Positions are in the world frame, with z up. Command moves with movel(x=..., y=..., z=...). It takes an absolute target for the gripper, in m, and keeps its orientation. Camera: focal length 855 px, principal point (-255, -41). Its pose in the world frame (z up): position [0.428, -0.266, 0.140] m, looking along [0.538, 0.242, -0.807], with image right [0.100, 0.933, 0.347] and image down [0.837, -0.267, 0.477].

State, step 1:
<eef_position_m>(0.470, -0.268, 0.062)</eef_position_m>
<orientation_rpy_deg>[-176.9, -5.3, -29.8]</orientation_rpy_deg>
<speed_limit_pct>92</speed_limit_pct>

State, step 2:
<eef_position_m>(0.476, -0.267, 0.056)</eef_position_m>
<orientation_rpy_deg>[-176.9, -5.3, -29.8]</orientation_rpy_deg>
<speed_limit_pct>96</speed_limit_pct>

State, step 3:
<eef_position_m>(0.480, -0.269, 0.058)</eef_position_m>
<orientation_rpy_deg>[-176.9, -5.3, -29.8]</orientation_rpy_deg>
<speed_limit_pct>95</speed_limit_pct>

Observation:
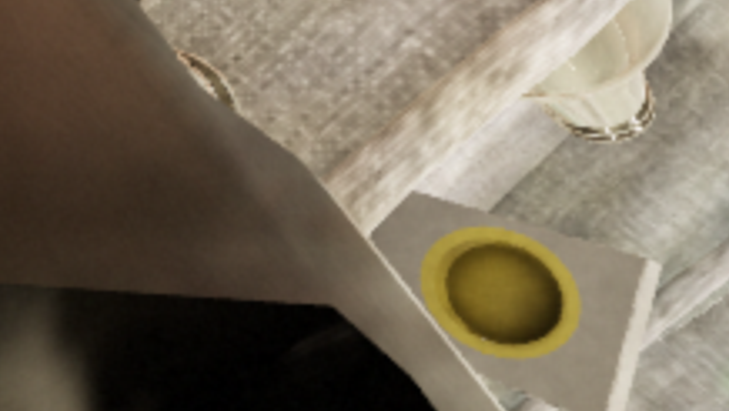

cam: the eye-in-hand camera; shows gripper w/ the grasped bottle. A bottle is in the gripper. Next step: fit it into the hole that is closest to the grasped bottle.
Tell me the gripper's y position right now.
-0.269 m
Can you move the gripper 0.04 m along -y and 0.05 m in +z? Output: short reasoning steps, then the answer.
Now at (0.480, -0.269, 0.058)
Move by (0.000, -0.040, 0.050)
x: 0.480 + 0.000 = 0.480
y: -0.269 - 0.040 = -0.309
z: 0.058 + 0.050 = 0.108
So: movel(x=0.480, y=-0.309, z=0.108)
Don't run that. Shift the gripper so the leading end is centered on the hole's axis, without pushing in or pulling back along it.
movel(x=0.485, y=-0.273, z=0.060)
